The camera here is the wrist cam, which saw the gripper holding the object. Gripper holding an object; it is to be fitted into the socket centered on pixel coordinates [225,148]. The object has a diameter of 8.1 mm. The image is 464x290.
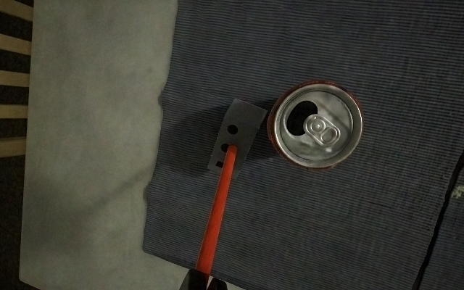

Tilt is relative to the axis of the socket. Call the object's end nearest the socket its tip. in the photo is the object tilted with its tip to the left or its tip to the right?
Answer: left
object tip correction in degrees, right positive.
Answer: 5
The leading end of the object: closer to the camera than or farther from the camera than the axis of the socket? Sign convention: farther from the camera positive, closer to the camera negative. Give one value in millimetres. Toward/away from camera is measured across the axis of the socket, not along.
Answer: -9
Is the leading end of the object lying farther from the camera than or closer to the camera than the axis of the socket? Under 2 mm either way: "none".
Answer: Closer
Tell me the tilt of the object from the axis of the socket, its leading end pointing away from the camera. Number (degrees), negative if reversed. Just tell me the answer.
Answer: -1
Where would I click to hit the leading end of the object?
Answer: [232, 147]
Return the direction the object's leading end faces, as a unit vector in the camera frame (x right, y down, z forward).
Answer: [0.14, -0.57, 0.81]
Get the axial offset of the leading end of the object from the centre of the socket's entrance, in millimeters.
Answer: 8
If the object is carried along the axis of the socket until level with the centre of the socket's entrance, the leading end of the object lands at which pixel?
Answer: [234, 143]
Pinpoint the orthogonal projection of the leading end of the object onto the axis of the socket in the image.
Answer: [223, 152]
